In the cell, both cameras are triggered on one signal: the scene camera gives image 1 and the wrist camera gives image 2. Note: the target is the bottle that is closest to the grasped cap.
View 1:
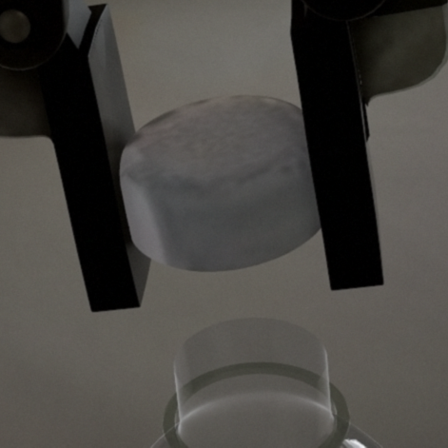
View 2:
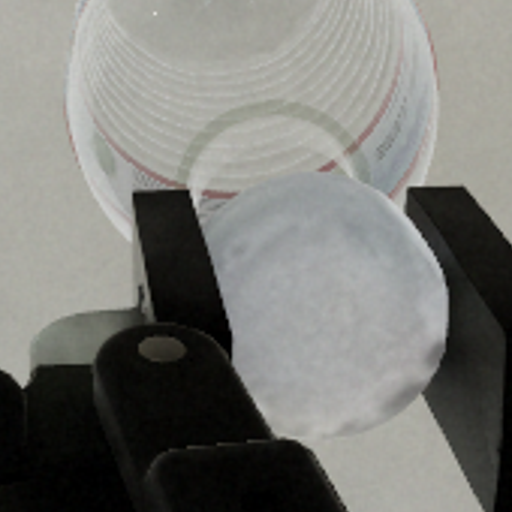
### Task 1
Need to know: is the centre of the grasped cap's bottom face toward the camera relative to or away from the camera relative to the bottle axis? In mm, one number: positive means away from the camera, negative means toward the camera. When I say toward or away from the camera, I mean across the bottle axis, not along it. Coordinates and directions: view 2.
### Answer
-2
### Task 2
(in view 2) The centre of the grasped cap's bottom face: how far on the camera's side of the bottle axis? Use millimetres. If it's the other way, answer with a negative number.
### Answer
2
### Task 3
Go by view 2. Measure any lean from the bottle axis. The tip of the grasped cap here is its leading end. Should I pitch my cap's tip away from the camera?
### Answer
No.
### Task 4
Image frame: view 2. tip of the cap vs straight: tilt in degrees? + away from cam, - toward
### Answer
+2.1°
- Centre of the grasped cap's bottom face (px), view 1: (230, 213)
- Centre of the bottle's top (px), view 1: (249, 360)
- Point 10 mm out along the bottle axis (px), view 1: (244, 302)
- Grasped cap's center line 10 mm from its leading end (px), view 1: (218, 151)
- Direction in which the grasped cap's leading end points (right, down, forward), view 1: [0.22, 0.87, 0.45]
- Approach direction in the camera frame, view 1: [0.13, 0.90, 0.41]
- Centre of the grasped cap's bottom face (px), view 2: (305, 288)
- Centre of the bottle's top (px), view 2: (279, 223)
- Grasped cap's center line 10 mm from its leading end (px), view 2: (323, 322)
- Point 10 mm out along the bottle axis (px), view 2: (286, 253)
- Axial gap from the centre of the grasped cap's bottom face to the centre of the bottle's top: 26 mm
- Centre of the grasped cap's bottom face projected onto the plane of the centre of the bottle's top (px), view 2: (283, 205)
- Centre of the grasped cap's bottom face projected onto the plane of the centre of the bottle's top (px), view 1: (245, 370)
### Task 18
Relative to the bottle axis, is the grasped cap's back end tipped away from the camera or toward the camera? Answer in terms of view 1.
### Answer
Toward
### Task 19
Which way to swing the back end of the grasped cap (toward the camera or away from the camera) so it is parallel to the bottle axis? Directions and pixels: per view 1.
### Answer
Away
